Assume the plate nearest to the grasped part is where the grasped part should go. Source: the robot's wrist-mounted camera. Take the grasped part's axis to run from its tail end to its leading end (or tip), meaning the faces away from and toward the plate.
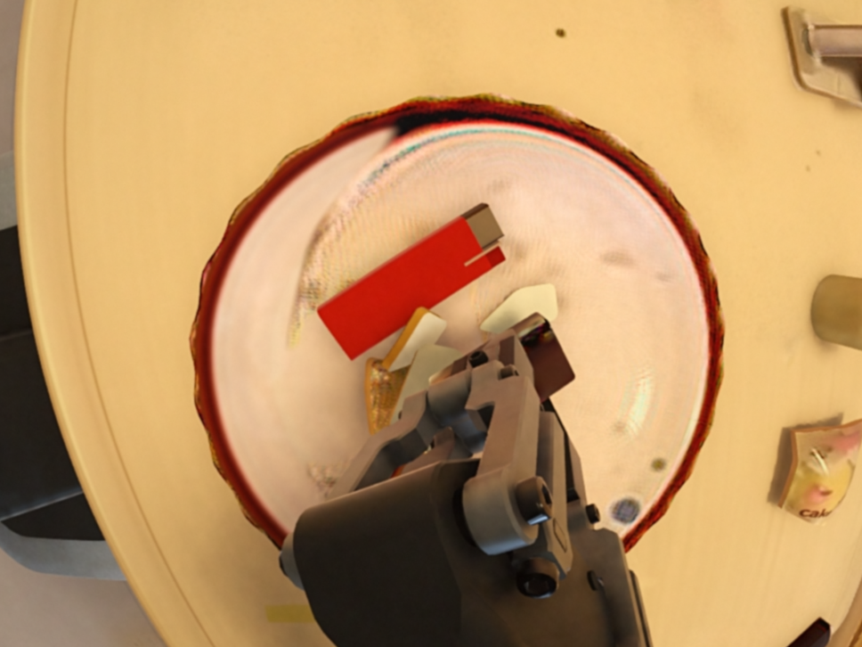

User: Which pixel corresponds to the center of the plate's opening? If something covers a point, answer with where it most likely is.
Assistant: (494, 394)

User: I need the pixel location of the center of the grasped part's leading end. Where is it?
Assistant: (501, 374)

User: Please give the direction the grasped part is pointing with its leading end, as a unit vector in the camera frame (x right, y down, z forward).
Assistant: [-0.16, -0.23, 0.96]

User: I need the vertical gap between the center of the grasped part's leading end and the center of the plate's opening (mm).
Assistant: 4 mm

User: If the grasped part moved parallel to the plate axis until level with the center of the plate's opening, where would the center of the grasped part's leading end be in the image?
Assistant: (499, 371)

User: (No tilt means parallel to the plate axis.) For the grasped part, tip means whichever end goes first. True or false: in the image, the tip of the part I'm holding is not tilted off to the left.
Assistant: True

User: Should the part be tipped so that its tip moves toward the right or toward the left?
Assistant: Its tip should move toward the left.

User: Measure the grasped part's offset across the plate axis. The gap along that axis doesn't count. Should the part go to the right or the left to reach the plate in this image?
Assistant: The left

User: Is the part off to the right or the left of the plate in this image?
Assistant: The right

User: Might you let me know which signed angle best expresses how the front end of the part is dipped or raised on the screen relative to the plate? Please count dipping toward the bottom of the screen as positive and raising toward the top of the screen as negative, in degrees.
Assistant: -3°

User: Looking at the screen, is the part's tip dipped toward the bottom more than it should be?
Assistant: No

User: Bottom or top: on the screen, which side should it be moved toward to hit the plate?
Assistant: bottom

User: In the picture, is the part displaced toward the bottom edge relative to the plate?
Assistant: No
